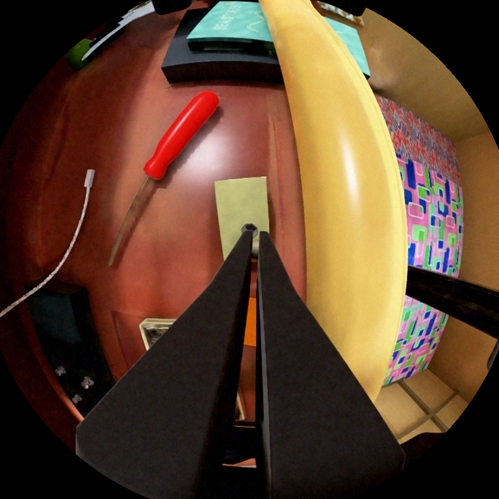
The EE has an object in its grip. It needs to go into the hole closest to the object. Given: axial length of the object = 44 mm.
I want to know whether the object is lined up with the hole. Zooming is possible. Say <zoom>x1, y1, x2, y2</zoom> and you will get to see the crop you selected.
<zoom>200, 190, 300, 290</zoom>
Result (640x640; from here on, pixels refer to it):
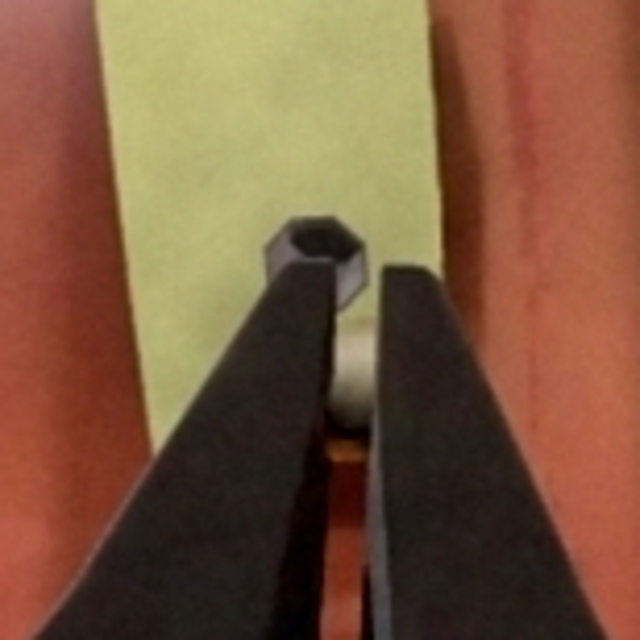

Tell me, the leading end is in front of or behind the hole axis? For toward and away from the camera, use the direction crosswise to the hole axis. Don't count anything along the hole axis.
behind

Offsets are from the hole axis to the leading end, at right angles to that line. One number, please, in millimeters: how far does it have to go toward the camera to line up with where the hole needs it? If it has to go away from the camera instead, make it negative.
+1.3 mm

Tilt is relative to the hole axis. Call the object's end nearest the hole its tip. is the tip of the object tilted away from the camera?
yes
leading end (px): (360, 359)
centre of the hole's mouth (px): (316, 266)
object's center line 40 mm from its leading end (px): (348, 423)
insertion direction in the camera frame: [0.09, -0.39, 0.92]
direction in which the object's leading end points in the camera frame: [0.05, -0.11, 0.99]
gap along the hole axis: 19.0 mm
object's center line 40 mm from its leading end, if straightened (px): (321, 620)
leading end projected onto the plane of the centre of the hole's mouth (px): (370, 290)
